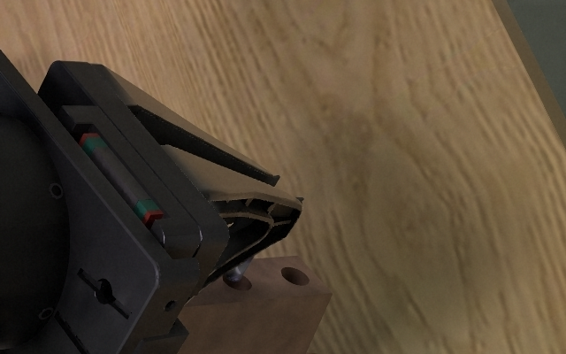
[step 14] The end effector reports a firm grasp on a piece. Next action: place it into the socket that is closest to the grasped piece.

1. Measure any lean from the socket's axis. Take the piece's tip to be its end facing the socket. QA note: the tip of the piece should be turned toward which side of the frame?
Right

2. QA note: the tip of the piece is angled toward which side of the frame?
Left

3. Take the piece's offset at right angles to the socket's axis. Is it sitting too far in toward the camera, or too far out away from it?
Too far in toward the camera

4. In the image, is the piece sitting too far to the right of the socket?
No

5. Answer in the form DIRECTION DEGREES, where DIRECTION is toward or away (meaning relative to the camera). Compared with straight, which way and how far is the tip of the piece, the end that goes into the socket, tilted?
away 6.0

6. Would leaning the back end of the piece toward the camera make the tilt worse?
Yes
